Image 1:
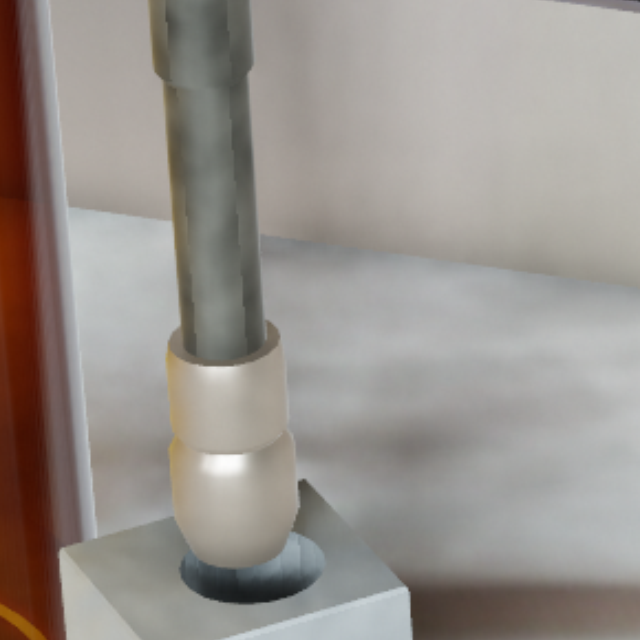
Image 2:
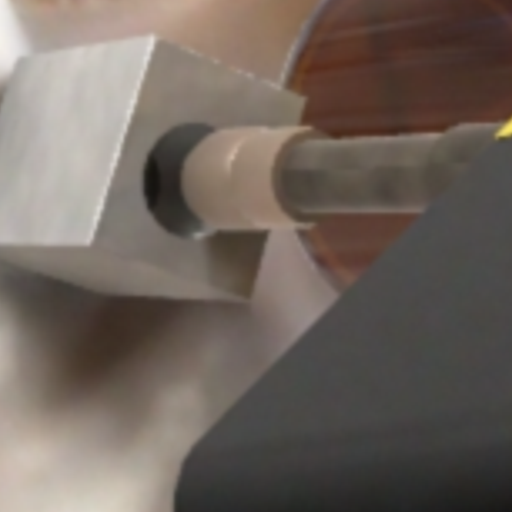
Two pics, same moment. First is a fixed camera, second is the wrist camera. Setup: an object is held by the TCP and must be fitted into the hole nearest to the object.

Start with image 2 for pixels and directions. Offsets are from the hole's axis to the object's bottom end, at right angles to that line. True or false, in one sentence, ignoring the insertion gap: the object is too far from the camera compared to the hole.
True, it is too far from the camera.
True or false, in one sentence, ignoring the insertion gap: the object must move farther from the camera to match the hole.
False, it must not move farther from the camera.
